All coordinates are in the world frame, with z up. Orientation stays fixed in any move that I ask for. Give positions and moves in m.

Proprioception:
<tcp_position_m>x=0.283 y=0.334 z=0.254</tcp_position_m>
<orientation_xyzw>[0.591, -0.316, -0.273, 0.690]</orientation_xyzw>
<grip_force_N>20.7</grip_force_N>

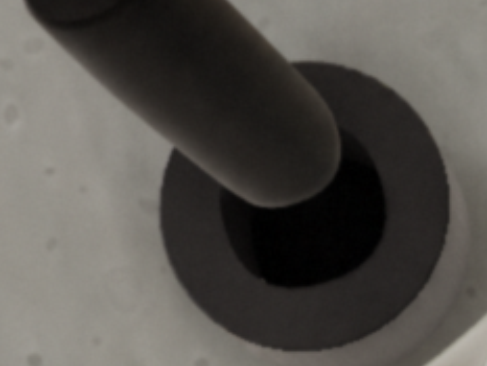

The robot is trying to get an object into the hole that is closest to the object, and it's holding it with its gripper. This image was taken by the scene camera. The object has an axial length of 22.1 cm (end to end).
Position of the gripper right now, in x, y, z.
x=0.283 y=0.334 z=0.254
